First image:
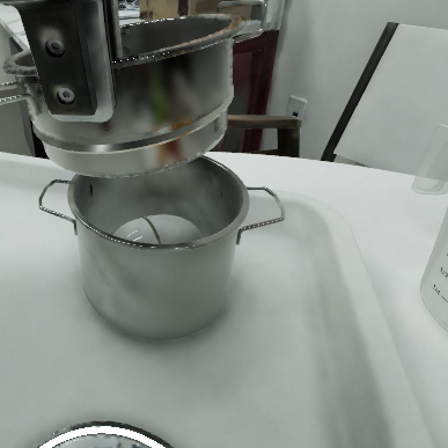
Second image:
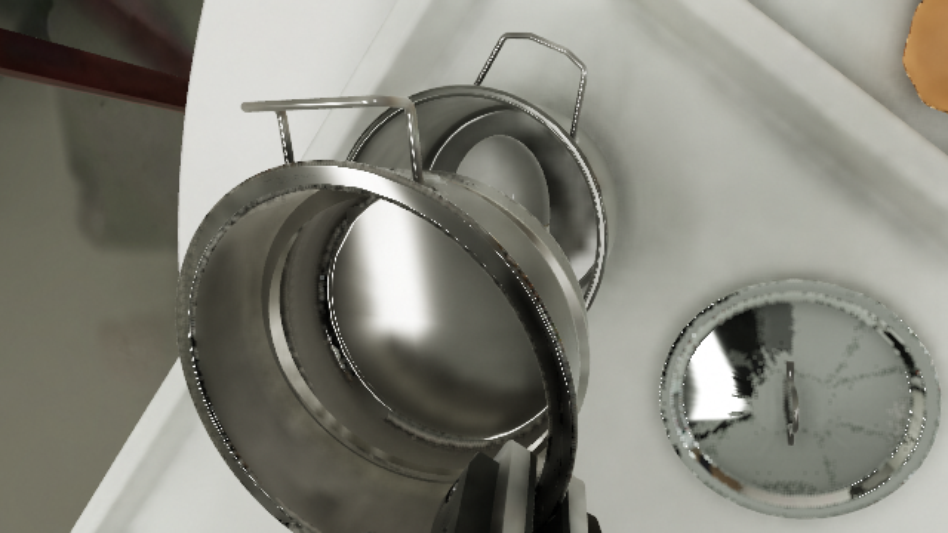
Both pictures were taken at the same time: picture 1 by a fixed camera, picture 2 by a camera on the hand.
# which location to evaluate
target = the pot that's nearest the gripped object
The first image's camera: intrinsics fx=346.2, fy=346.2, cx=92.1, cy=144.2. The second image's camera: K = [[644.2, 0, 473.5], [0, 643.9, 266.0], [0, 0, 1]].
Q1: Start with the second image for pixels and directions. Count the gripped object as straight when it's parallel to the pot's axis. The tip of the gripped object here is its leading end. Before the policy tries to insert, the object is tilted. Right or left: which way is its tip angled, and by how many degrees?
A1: Right, 5 degrees
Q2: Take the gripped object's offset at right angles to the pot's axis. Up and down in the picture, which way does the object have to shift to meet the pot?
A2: Up
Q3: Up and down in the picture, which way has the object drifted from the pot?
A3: Down
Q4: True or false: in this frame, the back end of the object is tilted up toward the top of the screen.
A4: False
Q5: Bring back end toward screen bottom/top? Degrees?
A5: Toward screen top, 6°
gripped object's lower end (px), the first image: (133, 135)
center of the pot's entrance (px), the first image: (154, 186)
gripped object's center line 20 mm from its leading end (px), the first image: (127, 95)
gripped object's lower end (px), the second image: (444, 316)
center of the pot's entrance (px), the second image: (459, 236)
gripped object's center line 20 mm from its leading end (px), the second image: (410, 346)
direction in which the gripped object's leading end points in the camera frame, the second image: [0.38, -0.30, 0.87]
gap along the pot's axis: 37.5 mm
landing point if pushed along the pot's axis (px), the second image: (484, 284)
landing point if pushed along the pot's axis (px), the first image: (134, 200)
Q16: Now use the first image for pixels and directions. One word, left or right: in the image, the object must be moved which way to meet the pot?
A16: right
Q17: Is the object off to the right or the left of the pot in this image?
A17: The left
